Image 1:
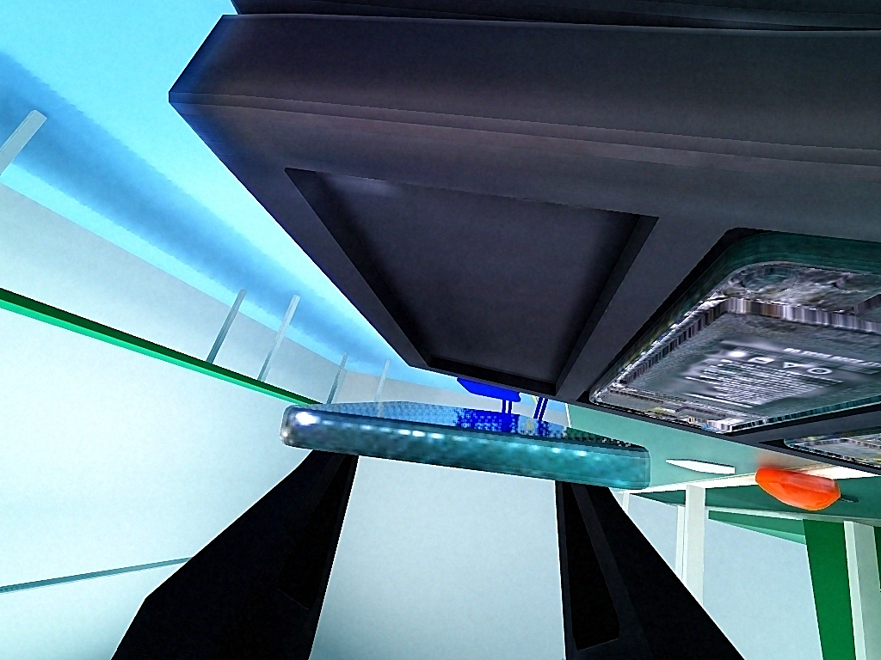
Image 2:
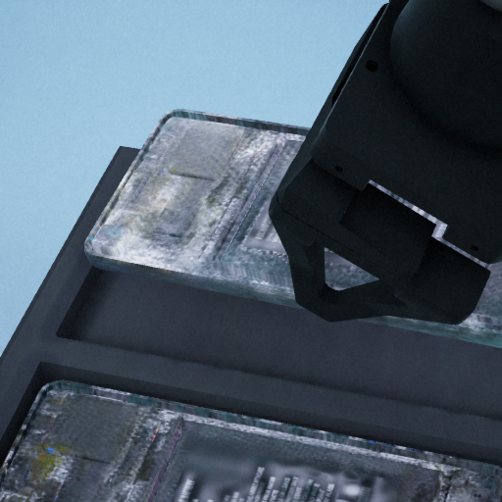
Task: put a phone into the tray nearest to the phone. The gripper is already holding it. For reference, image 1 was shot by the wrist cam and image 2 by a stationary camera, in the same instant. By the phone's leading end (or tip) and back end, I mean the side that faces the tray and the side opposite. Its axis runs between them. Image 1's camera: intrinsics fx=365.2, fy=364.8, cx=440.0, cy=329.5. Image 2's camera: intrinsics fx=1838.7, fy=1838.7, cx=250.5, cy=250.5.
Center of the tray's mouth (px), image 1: (480, 331)
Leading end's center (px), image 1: (460, 412)
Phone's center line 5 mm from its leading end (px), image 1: (459, 424)
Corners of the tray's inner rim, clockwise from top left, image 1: (283, 167), (670, 199), (555, 395), (429, 367)
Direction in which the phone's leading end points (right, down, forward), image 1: [0.11, -0.98, 0.18]
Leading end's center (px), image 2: (332, 226)
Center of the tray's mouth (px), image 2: (331, 298)
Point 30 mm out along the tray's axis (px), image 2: (331, 238)
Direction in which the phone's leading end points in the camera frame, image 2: [0.24, 0.65, 0.72]
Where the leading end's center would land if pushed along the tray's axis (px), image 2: (332, 298)
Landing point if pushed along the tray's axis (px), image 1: (480, 331)
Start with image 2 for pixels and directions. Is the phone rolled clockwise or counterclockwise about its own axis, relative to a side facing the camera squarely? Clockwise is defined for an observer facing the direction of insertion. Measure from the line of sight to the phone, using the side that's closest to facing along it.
Clockwise
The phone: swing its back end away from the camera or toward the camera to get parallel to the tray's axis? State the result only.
Away
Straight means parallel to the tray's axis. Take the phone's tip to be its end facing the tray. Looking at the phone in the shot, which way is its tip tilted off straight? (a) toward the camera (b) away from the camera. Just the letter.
b
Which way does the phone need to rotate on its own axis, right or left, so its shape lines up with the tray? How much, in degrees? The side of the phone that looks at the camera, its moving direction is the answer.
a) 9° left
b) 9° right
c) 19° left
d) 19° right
b
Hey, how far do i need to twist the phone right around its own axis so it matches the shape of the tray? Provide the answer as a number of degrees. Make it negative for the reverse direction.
+9
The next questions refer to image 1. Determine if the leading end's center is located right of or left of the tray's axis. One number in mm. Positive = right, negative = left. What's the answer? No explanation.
-0.1
